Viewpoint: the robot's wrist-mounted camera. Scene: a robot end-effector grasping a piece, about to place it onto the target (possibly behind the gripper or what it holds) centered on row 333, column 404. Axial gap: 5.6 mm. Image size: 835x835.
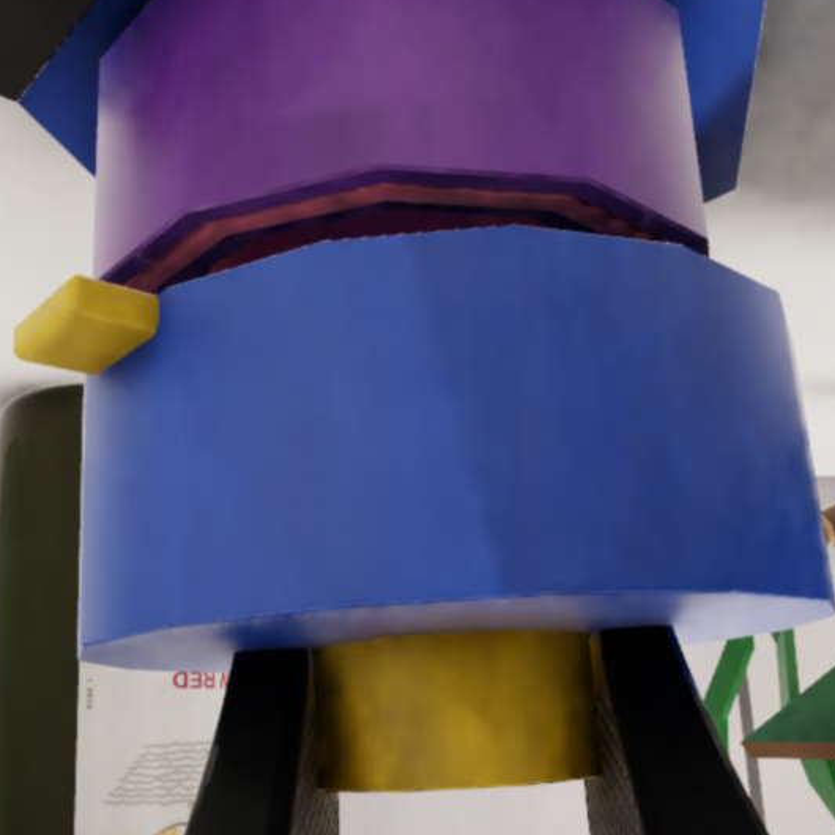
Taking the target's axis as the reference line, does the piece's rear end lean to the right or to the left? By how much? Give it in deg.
1 deg right
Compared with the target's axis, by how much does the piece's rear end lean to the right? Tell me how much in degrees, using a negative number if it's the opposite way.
1
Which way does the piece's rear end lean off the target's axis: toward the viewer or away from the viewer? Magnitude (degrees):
0 deg
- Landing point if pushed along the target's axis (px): (430, 343)
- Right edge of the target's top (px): (709, 316)
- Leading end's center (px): (432, 392)
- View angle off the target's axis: 67 deg
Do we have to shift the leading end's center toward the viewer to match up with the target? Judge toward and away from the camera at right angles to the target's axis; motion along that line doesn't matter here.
Yes
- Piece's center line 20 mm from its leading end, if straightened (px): (443, 580)
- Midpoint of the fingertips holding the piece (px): (452, 676)
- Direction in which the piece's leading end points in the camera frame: [-0.05, -0.97, 0.24]
